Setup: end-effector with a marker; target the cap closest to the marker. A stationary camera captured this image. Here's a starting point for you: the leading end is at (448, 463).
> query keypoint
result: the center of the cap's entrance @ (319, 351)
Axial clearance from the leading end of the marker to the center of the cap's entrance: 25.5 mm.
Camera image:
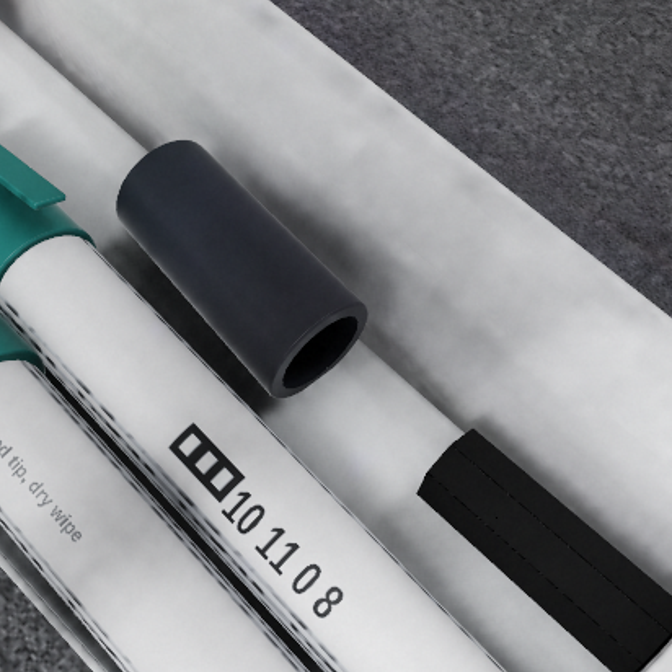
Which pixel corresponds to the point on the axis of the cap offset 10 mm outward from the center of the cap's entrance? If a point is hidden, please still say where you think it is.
(362, 397)
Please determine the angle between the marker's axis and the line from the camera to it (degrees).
77
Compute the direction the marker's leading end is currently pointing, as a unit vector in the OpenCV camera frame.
[-0.69, -0.63, 0.35]
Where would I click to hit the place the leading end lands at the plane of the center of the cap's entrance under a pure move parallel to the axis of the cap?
(337, 346)
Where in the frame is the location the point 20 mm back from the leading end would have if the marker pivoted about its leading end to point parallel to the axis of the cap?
(543, 563)
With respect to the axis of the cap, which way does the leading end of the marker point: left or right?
left
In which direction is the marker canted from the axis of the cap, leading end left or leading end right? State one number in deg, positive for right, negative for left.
-5
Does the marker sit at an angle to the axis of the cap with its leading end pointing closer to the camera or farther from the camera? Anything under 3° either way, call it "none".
farther
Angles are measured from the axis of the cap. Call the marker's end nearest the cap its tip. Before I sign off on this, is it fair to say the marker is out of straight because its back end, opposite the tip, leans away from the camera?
No
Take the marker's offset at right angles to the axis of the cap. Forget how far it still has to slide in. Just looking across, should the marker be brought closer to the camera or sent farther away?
closer
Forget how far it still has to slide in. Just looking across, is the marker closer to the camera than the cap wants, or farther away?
farther away
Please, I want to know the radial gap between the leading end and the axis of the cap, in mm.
5.0
